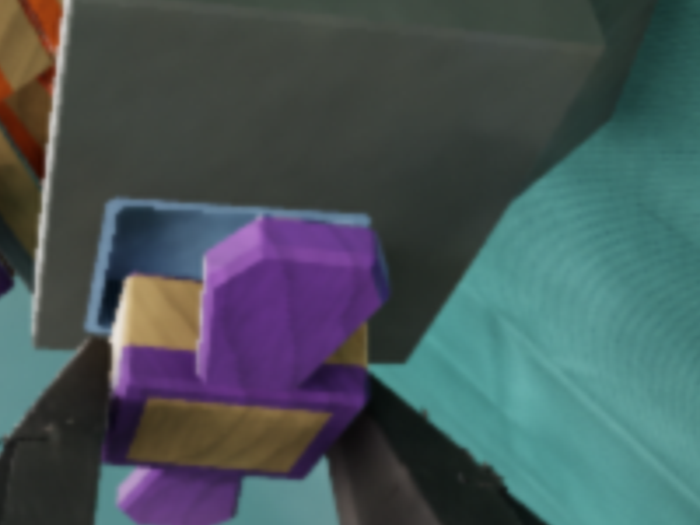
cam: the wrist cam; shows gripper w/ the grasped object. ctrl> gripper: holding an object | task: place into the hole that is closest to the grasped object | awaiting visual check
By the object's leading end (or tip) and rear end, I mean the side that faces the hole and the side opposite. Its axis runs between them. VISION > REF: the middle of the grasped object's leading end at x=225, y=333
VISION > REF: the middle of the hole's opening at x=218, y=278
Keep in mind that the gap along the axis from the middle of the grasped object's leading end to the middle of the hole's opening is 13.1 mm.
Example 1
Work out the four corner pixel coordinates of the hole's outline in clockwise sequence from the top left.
x=119, y=205, x=358, y=221, x=301, y=337, x=95, y=327
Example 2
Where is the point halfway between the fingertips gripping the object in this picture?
x=229, y=348
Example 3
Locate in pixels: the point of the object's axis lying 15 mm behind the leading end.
x=223, y=432
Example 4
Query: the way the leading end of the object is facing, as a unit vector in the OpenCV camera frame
[0.02, -0.79, 0.61]
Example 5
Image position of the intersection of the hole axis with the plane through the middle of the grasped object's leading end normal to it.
x=223, y=354
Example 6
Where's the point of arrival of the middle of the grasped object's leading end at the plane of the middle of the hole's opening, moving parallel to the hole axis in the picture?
x=220, y=255
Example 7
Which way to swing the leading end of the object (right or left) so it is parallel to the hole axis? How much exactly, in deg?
left, 4°
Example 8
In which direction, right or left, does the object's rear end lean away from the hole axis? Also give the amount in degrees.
left, 4°
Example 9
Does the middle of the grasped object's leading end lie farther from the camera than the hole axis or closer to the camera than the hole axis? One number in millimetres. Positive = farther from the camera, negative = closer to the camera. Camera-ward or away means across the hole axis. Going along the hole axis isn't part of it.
-6.4
